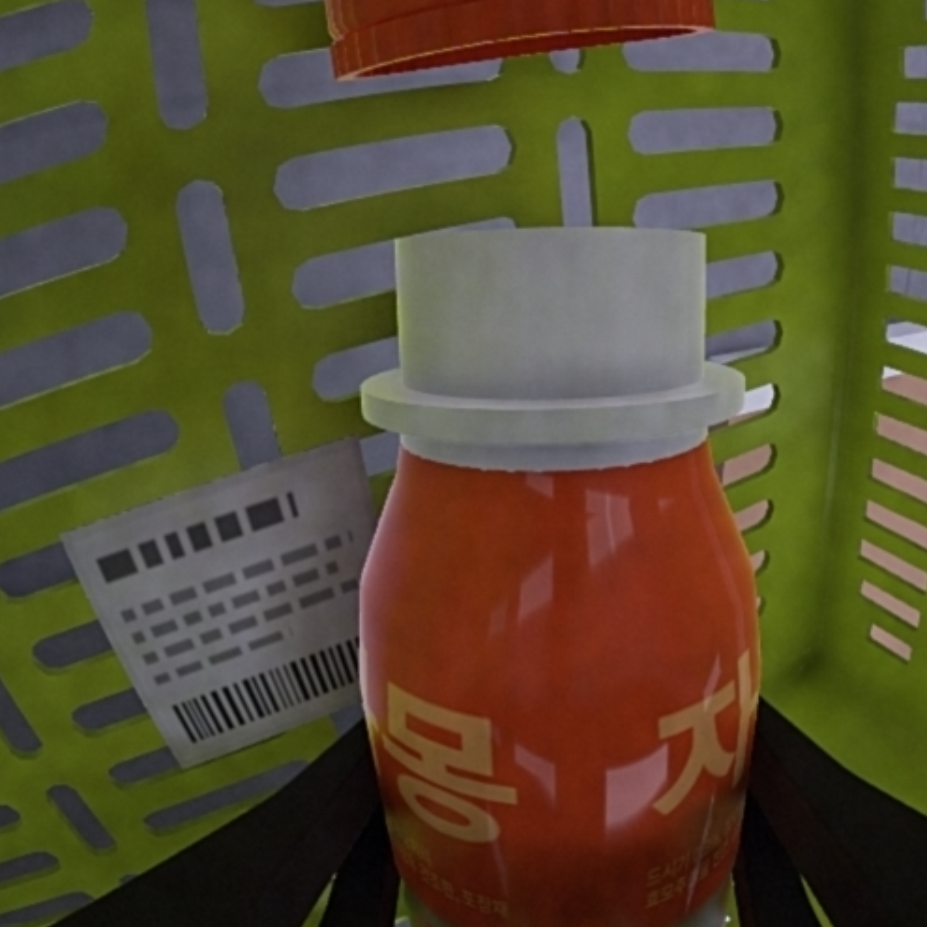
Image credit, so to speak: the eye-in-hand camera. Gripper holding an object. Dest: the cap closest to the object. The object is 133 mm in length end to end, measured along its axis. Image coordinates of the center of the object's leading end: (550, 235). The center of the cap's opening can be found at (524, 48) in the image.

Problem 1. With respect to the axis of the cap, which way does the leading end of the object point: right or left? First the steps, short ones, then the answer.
Leading end at (550, 235)
50 mm back along its center line: (559, 645)
If it were straight, that would be at (597, 590)
The difference has a component of 42.3 px left
At about 7.45 px/mm, that's 42.3 / 7.45 = 5.7 mm
Its rear end leans asin(5.7 / 50) = 7° that way, so its leading end points right
So: right
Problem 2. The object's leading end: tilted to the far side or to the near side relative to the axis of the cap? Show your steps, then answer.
Leading end at (550, 235)
50 mm back along its center line: (559, 645)
If it were straight, that would be at (597, 590)
The difference has a component of 59.7 px to the near side
At about 4.88 px/mm, that's 59.7 / 4.88 = 12.2 mm
Its rear end leans asin(12.2 / 50) = 14° that way, so its leading end points to the far side
So: far side
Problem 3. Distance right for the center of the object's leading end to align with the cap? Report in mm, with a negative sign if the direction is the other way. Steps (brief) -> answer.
Leading end at (550, 235), cap at (524, 48)
Gap along the axis ≈ 21.0 mm
Pushed straight in, it lands at (524, 48)
Its miss has a component of 0.2 px right
Scale that way ≈ 9.63 px/mm
Offset = 0.2 / 9.63 = 0.0 mm
So: 0.0
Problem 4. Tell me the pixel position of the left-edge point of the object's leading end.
(398, 241)
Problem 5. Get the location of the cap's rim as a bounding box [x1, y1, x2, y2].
[354, 27, 695, 77]
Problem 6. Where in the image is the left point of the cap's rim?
(356, 77)
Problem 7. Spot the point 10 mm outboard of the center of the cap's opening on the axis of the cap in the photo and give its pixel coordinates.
(536, 138)
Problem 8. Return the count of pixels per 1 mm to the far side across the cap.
0.5
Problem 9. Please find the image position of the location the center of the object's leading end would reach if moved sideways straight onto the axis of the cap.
(549, 236)
